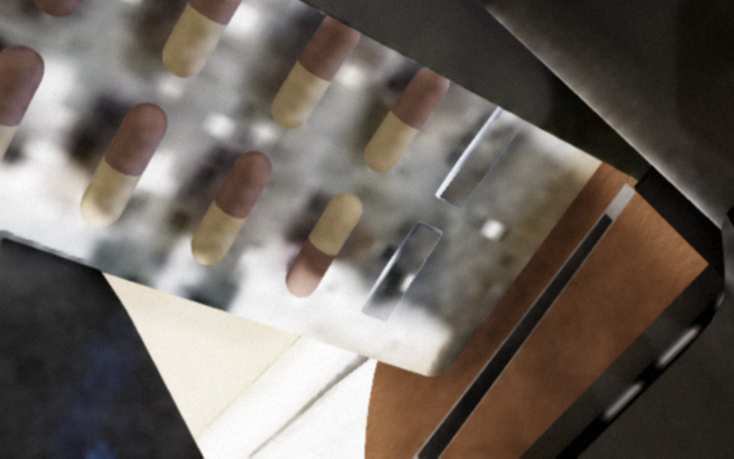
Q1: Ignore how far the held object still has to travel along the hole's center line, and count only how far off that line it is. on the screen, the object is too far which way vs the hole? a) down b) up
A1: b
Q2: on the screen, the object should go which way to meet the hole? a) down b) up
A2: a
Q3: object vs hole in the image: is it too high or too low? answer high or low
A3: high
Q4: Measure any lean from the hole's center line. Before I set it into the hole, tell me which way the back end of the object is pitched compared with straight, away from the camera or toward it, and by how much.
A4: Toward the camera by 4°
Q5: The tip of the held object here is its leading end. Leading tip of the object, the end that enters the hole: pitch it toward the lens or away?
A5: Toward the lens
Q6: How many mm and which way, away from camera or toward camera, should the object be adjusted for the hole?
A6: 3 mm toward the camera.
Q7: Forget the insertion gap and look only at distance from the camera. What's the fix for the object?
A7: Move it toward the camera.
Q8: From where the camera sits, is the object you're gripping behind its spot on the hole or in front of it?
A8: Behind
